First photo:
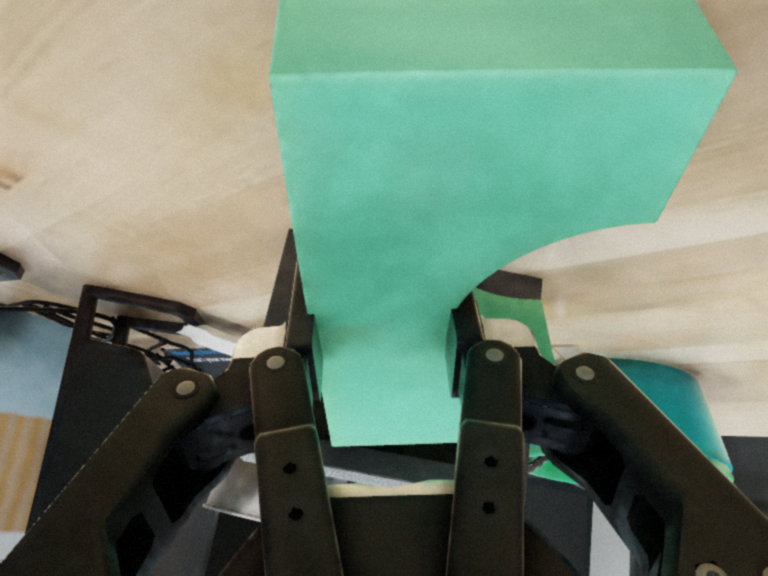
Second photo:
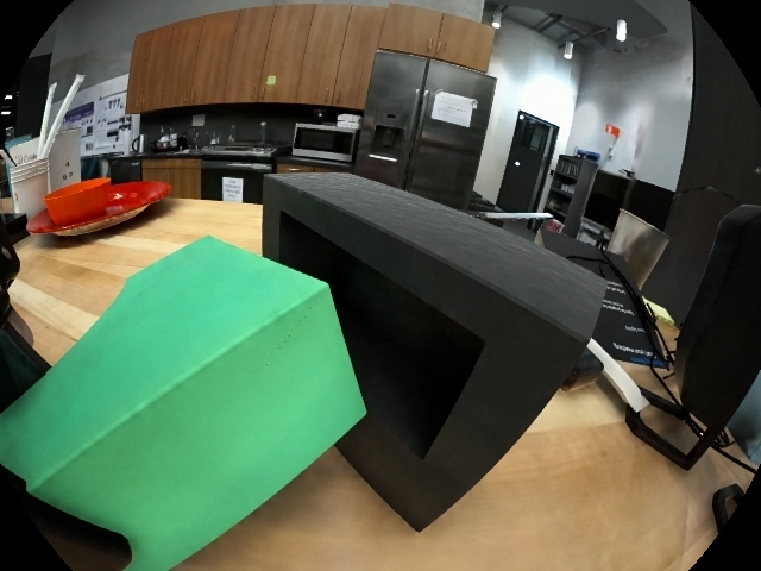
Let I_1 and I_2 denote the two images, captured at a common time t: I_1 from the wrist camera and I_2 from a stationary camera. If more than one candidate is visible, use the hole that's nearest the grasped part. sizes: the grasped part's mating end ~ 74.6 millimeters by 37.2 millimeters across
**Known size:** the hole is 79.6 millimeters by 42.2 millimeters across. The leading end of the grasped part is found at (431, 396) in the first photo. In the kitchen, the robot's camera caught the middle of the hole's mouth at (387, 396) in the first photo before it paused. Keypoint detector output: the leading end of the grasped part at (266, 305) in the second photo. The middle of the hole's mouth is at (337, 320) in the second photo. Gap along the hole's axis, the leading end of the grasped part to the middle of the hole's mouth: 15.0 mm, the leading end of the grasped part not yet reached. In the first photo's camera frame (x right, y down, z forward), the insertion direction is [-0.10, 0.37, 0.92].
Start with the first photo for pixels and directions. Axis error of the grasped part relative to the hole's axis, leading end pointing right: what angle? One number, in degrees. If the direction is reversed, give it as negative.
5.2
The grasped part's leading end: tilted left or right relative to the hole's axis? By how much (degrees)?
5.2 degrees right
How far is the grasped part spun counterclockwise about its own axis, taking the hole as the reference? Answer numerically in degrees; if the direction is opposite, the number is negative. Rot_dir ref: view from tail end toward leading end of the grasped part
10.8
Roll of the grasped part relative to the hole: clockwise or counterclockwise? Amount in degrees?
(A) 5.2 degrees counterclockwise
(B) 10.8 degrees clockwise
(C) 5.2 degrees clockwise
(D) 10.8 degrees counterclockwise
D
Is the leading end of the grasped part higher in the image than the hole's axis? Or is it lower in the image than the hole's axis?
Lower
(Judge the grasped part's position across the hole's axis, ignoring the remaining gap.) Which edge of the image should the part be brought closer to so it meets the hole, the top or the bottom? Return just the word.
top
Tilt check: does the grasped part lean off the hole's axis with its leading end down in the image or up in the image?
Down
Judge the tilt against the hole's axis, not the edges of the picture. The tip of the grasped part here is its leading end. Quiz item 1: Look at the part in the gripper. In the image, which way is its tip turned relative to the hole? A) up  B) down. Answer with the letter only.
B
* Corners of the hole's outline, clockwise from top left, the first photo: (300, 328), (490, 364), (479, 469), (275, 431)
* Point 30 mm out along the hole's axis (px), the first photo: (396, 379)
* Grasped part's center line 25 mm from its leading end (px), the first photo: (436, 364)
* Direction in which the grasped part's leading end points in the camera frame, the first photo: [-0.01, 0.59, 0.81]
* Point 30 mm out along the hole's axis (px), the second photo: (235, 354)
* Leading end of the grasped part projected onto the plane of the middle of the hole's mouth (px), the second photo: (310, 293)
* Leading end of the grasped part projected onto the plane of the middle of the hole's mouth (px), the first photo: (425, 404)
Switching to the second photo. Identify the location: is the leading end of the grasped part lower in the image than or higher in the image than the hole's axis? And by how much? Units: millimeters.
10 mm higher
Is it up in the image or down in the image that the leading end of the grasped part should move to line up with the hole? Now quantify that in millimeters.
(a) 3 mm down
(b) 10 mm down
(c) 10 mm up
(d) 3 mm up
b
